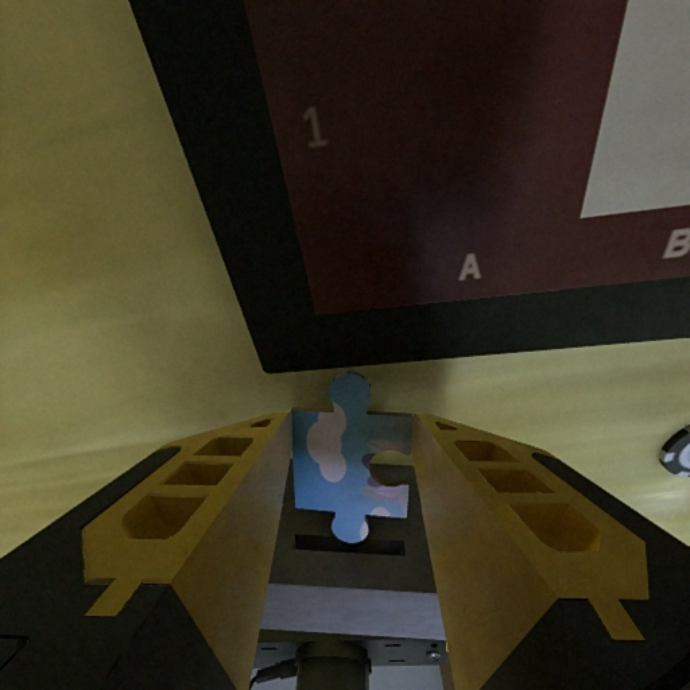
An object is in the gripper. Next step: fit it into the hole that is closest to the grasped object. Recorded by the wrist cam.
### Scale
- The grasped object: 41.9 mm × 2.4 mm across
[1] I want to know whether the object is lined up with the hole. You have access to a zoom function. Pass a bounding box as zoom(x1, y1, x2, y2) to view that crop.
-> zoom(180, 370, 450, 640)
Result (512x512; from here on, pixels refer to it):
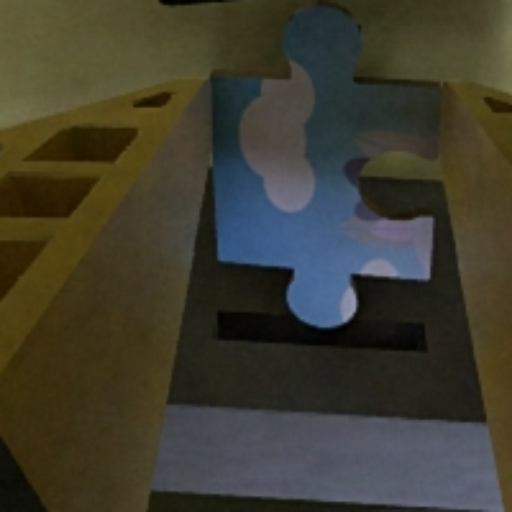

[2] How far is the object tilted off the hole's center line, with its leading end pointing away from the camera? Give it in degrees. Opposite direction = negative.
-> -13

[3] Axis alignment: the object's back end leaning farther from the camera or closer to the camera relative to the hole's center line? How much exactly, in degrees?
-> 13° farther

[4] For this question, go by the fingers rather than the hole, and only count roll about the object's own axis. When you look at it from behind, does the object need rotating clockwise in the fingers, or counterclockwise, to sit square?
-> counterclockwise

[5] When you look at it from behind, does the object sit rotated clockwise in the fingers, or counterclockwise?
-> clockwise

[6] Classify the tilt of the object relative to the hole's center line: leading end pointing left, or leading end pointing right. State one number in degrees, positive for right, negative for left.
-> +4

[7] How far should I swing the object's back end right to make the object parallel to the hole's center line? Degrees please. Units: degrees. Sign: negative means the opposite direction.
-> +4

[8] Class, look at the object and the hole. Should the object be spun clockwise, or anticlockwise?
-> anticlockwise

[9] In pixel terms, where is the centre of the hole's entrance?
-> (319, 331)

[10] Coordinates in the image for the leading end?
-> (322, 321)

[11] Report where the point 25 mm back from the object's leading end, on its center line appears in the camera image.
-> (322, 220)

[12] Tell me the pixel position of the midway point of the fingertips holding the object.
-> (323, 101)

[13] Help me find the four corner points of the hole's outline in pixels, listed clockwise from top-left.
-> (216, 310), (423, 322), (427, 352), (211, 339)

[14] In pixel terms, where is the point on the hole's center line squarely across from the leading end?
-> (321, 319)

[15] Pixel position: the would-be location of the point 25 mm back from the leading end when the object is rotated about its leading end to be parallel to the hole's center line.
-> (329, 248)
